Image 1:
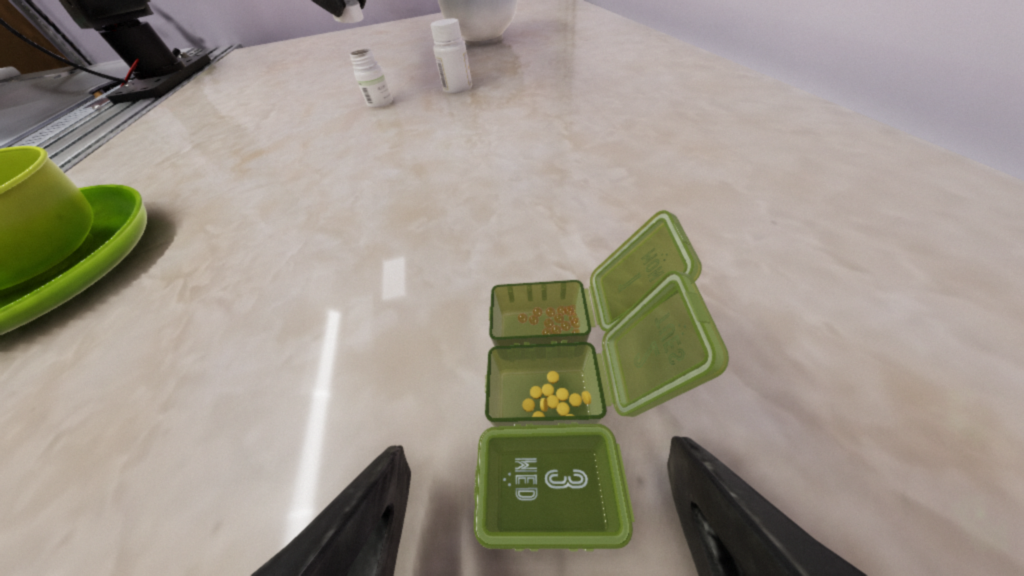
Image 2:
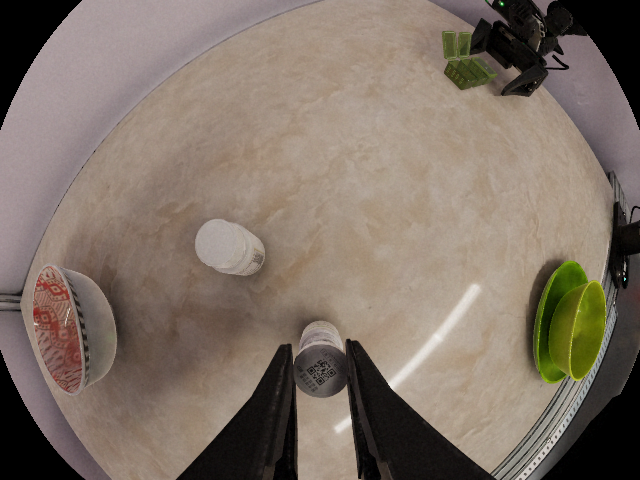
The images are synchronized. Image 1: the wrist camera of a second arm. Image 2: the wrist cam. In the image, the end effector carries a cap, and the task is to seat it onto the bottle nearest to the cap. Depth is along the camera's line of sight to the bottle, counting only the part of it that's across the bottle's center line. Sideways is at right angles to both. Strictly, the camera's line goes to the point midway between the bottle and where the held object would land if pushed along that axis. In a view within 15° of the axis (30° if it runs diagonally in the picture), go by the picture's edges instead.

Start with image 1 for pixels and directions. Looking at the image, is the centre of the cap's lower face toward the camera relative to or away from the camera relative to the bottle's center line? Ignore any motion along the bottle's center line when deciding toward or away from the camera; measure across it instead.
toward

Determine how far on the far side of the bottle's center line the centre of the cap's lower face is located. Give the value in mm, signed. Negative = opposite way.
-2.4

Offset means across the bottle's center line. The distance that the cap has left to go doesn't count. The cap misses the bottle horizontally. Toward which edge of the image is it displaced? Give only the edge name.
right

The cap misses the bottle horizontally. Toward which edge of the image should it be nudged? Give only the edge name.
left

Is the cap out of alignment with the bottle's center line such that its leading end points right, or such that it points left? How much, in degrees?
left, 6°

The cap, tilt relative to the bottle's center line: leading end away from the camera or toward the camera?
away

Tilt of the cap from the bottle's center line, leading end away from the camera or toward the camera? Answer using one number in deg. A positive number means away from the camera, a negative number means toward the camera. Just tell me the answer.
8

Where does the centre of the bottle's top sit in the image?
[360, 51]

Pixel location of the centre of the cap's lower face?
[349, 18]

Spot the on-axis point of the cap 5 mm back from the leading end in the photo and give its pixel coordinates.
[346, 11]

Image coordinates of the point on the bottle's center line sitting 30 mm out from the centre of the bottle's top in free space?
[344, 12]

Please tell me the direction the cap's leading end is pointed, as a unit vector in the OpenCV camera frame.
[-0.06, 0.55, 0.83]

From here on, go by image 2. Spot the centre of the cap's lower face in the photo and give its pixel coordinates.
[321, 367]

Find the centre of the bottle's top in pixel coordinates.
[321, 356]

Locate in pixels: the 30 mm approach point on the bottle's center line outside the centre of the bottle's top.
[321, 375]

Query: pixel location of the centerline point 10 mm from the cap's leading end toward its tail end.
[321, 371]

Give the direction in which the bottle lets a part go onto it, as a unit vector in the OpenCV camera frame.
[0.00, 0.18, 0.98]

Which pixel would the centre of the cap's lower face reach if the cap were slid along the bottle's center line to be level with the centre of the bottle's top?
[321, 351]

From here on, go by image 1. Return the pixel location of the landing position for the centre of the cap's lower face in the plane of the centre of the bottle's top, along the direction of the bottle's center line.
[362, 52]
